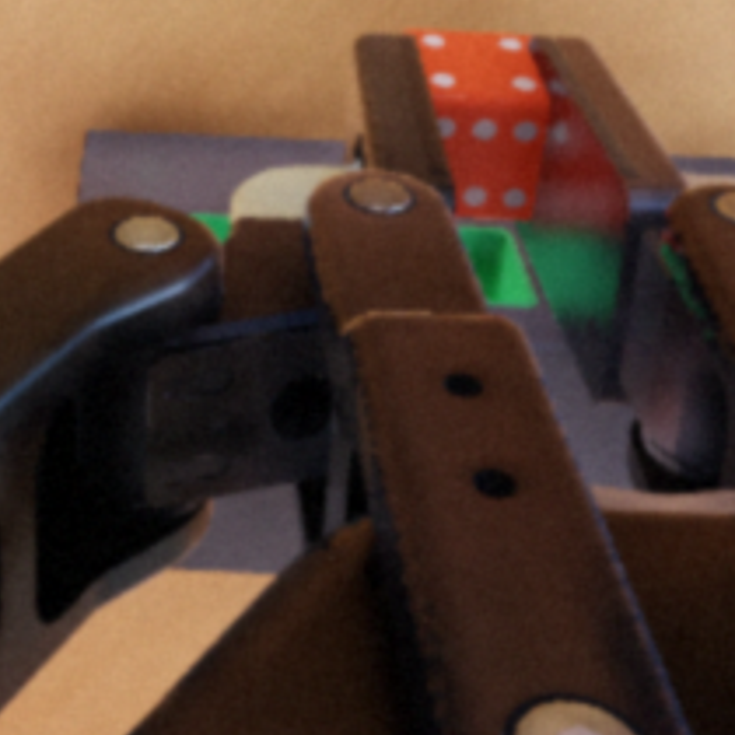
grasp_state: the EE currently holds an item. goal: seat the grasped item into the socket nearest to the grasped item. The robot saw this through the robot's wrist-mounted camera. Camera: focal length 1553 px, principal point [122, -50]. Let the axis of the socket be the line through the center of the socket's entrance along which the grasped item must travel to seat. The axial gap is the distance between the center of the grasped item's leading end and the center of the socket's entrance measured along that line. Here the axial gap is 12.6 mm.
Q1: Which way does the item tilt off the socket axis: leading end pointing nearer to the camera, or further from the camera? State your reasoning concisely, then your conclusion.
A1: If it were straight, the item would be seen about 64° from end-on
It's seen about 56° from end-on
Its back end leans 64 - 56 = 8° nearer to the camera, so its leading end points further from the camera
Answer: further
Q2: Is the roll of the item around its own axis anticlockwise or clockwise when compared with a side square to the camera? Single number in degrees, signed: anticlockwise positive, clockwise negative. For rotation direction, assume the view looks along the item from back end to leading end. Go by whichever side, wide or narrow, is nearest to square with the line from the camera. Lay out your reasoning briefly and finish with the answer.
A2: Across its leading end, its midline runs from [390, 179] to [531, 185]
Square to the camera, that would run from [390, 170] to [532, 194]
So it's rolled about 12° anticlockwise
Answer: 12
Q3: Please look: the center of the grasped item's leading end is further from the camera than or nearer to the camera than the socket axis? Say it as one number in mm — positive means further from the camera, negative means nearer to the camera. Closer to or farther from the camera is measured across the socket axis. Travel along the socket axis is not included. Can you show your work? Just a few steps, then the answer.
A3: Leading end at [460, 182], socket at [448, 262]
Gap along the axis ≈ 12.6 mm
Pushed straight in, it lands at [449, 283]
Its miss has a component of 20.0 px nearer to the camera
Scale that way ≈ 4.43 px/mm
Offset = 20.0 / 4.43 = 4.5 mm
Answer: -4.5
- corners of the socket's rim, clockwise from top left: [370, 225], [504, 231], [532, 303], [387, 296]
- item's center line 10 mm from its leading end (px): [471, 104]
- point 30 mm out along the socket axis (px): [475, 20]
